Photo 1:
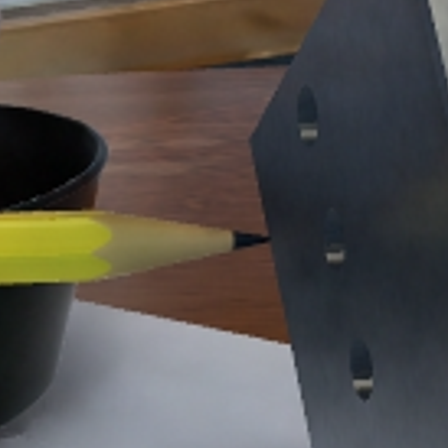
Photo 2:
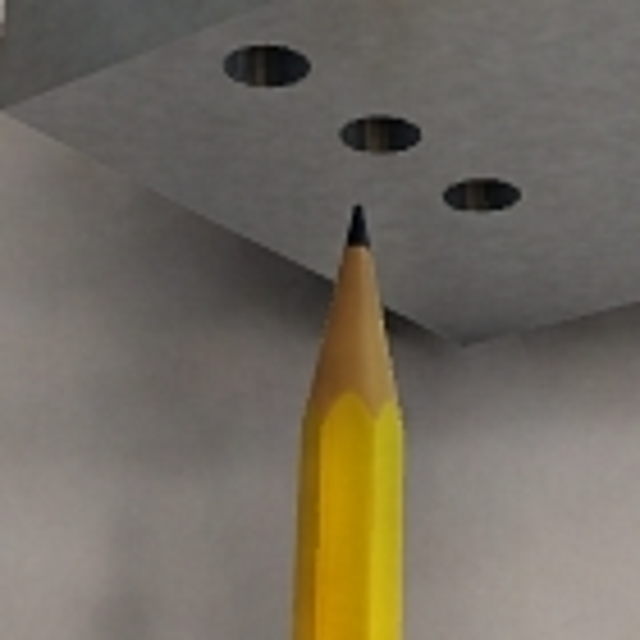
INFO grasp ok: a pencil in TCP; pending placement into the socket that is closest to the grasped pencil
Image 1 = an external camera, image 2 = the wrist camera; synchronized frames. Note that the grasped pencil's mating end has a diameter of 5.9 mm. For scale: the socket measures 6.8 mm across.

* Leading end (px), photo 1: (271, 239)
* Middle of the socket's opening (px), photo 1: (334, 239)
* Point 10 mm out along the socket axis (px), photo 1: (242, 249)
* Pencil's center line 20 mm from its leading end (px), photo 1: (86, 245)
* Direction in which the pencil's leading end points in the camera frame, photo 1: [0.99, -0.04, 0.11]
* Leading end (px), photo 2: (358, 203)
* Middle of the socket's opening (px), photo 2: (380, 135)
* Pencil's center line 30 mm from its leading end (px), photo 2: (347, 564)
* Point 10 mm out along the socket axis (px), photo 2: (380, 246)
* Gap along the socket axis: 6.3 mm
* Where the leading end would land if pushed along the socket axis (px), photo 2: (359, 133)
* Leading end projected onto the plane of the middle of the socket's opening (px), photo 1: (328, 233)
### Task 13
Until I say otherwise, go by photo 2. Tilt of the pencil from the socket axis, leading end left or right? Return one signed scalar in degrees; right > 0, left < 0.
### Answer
1
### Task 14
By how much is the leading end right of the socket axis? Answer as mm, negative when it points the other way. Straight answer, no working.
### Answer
-1.8
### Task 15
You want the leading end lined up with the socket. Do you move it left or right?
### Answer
Right
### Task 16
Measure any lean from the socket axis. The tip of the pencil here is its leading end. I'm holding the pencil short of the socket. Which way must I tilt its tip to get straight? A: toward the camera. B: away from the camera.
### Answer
A
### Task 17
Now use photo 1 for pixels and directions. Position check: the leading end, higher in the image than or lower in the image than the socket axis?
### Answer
Higher
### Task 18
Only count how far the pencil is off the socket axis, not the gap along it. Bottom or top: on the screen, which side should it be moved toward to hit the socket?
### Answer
bottom
